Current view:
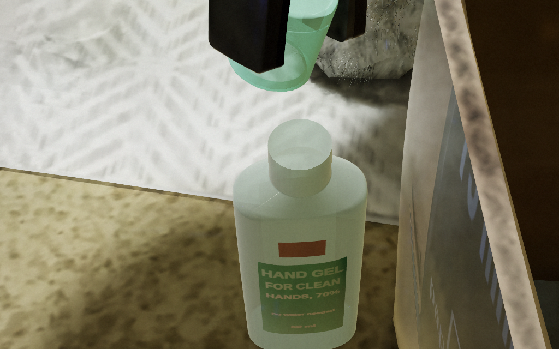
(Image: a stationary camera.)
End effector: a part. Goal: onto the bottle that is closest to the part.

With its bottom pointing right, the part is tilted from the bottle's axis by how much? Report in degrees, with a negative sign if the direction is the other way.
-16
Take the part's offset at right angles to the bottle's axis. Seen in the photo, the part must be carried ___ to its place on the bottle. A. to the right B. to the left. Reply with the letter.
A
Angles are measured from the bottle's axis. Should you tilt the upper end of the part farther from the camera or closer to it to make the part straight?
closer
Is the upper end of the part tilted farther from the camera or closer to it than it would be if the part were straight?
farther
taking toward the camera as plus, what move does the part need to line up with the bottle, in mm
+9 mm
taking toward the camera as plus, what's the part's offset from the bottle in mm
-9 mm
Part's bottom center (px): [269, 62]
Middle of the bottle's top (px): [299, 144]
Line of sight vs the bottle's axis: 37°
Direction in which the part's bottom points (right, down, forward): [-0.26, 0.66, 0.71]
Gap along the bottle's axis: 23 mm
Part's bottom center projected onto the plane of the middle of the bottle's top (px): [272, 117]
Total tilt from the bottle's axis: 18°
